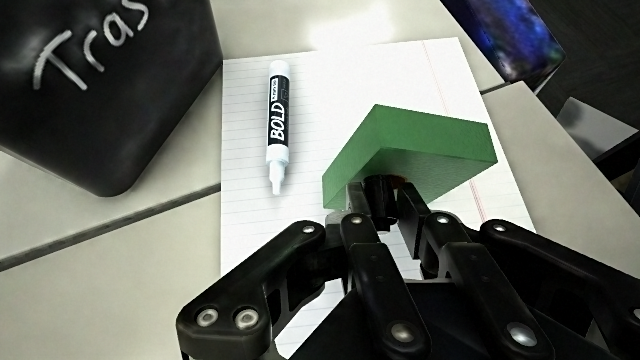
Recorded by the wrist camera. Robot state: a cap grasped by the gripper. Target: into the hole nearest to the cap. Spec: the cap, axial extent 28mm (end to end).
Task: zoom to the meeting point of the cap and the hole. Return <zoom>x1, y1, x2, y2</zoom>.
<zoom>310, 130, 420, 240</zoom>
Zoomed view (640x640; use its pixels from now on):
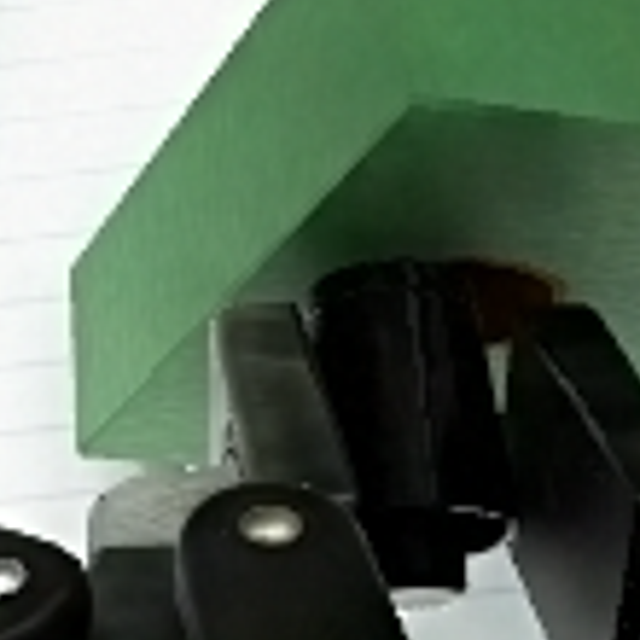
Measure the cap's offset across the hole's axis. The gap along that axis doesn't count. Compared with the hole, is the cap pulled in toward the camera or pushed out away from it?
Pulled in
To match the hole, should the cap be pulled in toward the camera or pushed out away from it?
Pushed out
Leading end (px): (388, 290)
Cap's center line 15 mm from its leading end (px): (402, 450)
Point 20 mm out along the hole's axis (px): (461, 515)
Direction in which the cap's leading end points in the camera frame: [-0.01, -0.92, 0.40]
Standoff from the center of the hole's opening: 2 mm
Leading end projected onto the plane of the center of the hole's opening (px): (385, 269)
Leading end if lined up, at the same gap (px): (438, 332)
